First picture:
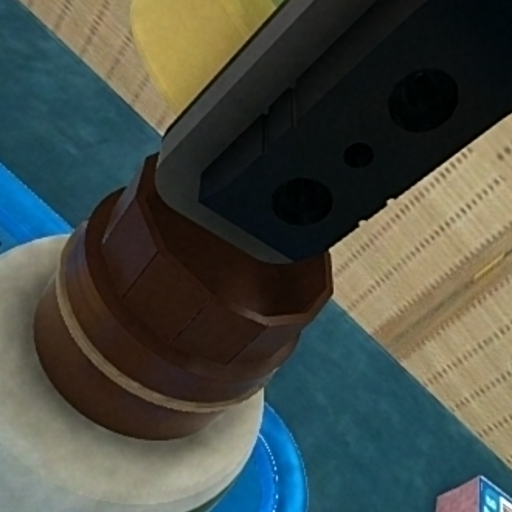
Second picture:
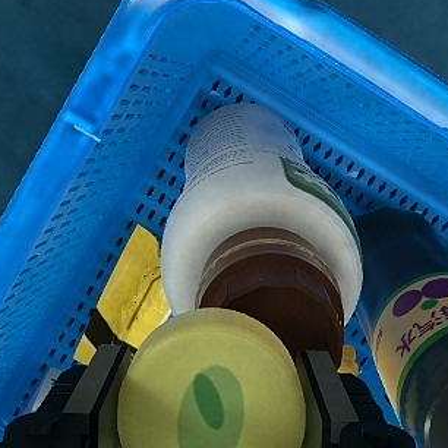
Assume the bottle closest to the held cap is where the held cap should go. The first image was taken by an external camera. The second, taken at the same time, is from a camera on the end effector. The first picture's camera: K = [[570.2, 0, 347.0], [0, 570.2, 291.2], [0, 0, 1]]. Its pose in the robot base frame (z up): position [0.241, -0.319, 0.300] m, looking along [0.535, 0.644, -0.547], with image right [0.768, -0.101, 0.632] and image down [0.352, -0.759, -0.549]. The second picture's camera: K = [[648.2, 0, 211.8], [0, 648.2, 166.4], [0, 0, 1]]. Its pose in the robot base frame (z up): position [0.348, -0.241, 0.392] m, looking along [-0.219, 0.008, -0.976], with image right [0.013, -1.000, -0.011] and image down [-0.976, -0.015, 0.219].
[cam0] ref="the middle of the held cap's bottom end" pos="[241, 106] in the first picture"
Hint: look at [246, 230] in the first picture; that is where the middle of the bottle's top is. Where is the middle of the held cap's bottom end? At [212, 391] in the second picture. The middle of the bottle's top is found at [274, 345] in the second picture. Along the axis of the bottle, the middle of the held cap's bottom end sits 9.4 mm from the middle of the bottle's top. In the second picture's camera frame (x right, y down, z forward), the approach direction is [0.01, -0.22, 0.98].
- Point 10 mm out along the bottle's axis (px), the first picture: [284, 187]
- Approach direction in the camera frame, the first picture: [-0.63, 0.55, 0.55]
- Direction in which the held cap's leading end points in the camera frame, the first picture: [-0.76, 0.49, 0.42]
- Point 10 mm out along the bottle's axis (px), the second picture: [278, 366]
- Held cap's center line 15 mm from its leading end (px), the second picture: [210, 418]
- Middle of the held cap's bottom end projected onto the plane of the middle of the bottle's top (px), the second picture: [213, 370]
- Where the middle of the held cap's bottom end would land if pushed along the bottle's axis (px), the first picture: [210, 148]

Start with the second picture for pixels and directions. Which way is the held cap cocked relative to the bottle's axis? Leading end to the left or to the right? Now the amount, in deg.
Right, 0.2°

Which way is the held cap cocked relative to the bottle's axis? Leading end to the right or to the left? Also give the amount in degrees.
Right, 0.2°

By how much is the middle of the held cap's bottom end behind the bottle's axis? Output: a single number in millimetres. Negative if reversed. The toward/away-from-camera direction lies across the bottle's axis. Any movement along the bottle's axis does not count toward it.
5.6

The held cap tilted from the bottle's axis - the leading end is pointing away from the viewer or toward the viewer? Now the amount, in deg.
Away, 10.9°

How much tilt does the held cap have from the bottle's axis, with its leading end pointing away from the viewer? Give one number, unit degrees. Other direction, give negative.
10.9

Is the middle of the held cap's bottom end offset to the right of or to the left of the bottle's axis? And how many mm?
Left, 15.4 mm

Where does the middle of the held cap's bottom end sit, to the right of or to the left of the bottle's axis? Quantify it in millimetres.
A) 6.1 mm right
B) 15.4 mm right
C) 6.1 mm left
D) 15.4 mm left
D

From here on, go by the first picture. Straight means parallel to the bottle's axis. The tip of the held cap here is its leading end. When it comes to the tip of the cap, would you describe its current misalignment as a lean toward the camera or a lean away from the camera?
Toward

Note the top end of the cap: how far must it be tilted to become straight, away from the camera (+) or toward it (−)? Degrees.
-5.0°

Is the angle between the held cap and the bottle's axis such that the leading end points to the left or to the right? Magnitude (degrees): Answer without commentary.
Left, 9.7°

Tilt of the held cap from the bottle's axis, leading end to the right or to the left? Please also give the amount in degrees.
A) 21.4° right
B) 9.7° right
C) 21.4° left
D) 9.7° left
D
